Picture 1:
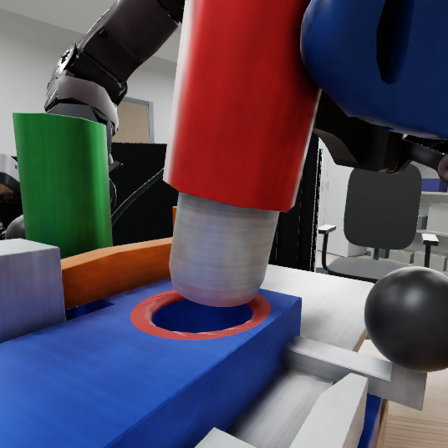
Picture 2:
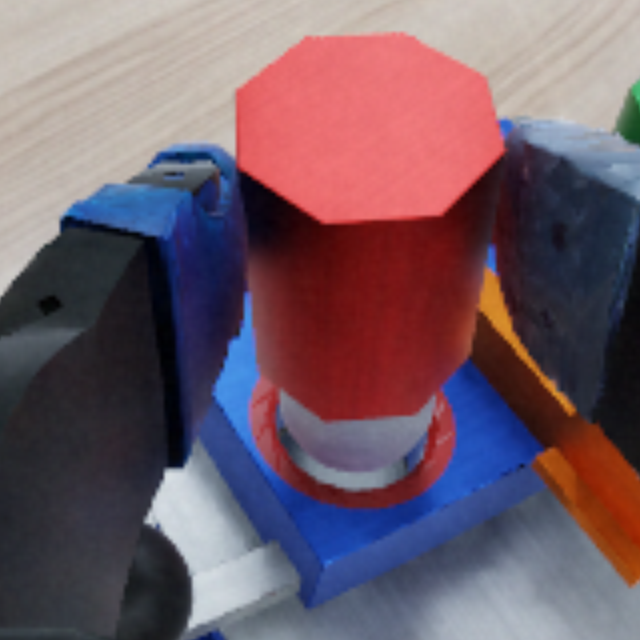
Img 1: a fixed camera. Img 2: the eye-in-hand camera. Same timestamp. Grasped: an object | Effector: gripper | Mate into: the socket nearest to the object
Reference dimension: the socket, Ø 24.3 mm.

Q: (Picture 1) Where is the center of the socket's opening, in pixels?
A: (204, 306)
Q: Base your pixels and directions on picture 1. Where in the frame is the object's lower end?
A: (215, 287)
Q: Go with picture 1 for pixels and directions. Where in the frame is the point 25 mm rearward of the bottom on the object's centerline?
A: (233, 188)
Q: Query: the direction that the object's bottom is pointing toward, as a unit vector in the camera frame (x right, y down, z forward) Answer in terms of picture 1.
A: [-0.22, 0.94, 0.24]
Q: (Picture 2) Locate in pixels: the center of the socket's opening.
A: (353, 419)
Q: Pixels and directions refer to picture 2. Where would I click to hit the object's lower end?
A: (356, 414)
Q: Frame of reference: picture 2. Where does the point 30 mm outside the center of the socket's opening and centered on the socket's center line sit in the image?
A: (392, 294)
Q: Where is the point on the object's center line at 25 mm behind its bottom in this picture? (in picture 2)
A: (360, 323)
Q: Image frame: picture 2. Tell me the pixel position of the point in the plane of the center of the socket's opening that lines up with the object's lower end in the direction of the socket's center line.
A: (350, 432)
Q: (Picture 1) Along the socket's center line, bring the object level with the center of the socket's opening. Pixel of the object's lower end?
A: (215, 306)
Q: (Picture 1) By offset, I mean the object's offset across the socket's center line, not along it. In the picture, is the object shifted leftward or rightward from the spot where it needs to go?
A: It's shifted rightward.
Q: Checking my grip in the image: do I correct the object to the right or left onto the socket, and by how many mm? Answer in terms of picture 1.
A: Left, 2.6 mm
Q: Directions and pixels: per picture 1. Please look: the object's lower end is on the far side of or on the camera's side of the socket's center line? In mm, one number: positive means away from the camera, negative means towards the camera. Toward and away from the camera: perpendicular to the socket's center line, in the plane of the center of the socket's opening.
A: 0.3
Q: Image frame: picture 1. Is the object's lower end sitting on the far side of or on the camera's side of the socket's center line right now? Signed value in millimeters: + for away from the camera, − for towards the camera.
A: 0.3
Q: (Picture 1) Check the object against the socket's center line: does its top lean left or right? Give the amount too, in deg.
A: 9 degrees right
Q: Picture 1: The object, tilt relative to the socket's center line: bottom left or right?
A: Left
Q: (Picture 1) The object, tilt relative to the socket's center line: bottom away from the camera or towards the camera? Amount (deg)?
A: 7 degrees away
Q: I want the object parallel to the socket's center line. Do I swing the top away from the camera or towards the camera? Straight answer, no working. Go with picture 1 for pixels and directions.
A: Away
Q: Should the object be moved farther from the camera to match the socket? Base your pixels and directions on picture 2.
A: Yes
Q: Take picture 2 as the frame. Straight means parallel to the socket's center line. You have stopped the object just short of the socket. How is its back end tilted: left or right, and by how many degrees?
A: Left, 7°
